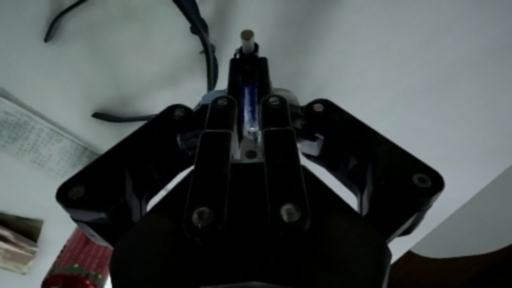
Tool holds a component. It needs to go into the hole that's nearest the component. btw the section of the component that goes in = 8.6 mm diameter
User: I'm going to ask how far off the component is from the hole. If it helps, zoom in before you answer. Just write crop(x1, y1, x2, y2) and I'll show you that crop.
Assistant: crop(220, 100, 320, 200)
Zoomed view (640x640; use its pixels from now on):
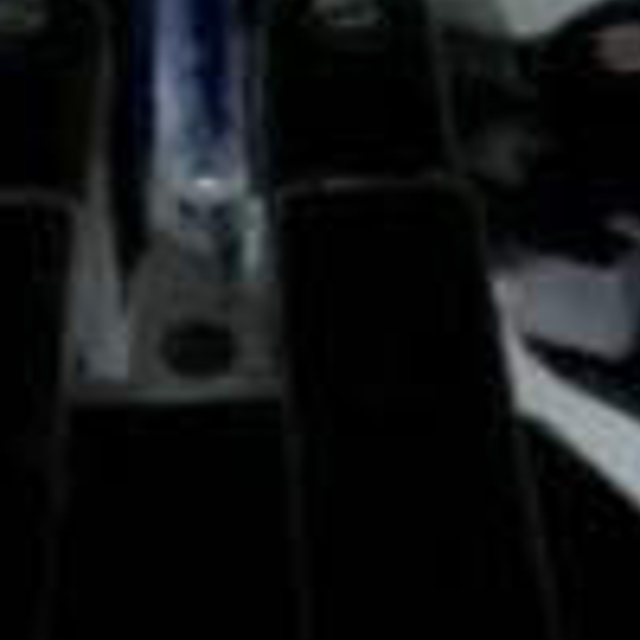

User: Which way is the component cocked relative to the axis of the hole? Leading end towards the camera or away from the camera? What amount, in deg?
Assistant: Away, 16°

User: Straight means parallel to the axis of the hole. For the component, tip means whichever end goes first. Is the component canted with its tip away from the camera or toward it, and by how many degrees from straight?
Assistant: Tip away from the camera, 16°

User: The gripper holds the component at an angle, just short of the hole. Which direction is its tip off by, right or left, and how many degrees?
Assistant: Right, 2 degrees

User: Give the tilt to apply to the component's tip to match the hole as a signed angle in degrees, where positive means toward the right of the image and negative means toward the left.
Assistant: -2°

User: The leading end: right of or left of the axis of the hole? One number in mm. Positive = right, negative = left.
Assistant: 3.8

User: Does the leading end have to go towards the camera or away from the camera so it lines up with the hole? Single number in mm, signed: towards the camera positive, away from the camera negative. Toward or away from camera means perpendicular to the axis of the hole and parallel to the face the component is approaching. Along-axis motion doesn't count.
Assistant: 5.0

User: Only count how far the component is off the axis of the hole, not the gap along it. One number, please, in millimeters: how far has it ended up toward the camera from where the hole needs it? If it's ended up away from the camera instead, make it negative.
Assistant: -5.0 mm
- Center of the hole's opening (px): (199, 349)
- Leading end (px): (226, 307)
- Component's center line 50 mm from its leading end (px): (214, 154)
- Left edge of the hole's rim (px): (160, 348)
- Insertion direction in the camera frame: [-0.02, 0.63, 0.78]
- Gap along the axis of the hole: 3.6 mm
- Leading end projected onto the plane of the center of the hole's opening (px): (225, 323)
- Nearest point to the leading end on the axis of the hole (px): (199, 334)
